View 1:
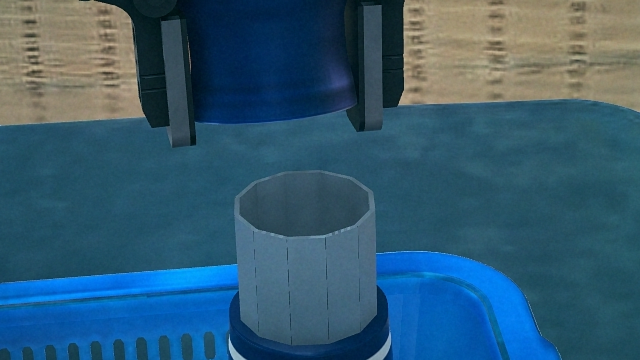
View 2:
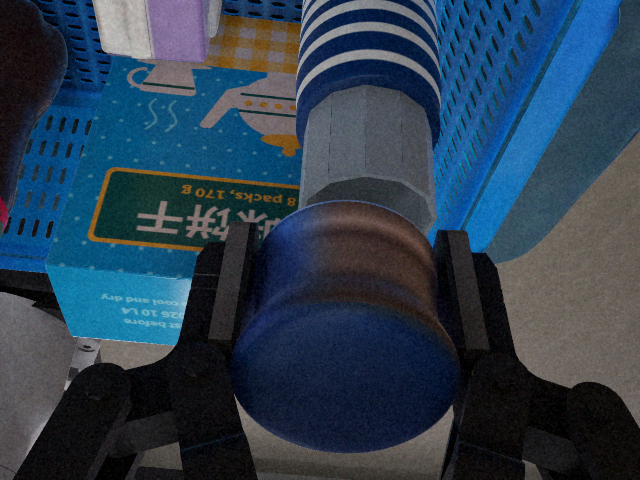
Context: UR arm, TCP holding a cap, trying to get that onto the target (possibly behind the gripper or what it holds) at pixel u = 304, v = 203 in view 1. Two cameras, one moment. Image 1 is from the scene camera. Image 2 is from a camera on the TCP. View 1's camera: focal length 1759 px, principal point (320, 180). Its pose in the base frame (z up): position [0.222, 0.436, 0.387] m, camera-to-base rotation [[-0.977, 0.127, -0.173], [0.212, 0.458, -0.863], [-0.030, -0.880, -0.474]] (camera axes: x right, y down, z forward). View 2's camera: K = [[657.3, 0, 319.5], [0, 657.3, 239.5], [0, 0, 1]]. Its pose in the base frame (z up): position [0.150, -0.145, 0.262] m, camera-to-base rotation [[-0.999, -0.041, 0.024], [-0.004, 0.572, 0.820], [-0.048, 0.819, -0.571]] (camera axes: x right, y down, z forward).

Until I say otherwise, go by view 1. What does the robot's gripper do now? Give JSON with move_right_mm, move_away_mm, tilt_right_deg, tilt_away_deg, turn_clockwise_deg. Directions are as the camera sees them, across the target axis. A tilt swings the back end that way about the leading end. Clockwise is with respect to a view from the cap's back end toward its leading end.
{"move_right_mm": 7.5, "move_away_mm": -8.3, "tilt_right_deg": 3, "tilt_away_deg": -18, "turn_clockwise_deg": 0}
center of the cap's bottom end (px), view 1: (273, 109)
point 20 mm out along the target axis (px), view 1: (302, 140)
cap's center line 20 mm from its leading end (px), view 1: (267, 38)
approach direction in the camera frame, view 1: [0.03, 0.88, 0.47]
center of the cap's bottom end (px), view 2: (345, 275)
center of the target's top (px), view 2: (366, 218)
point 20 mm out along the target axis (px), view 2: (366, 276)
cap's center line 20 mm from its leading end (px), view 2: (344, 330)
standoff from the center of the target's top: 26 mm
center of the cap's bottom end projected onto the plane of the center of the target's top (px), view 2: (348, 197)
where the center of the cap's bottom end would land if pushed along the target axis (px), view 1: (277, 190)
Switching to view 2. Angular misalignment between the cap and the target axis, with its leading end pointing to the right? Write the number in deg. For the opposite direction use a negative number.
-1
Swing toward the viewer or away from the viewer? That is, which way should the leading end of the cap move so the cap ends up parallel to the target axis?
toward
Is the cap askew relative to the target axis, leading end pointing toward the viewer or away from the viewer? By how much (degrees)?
18 degrees away
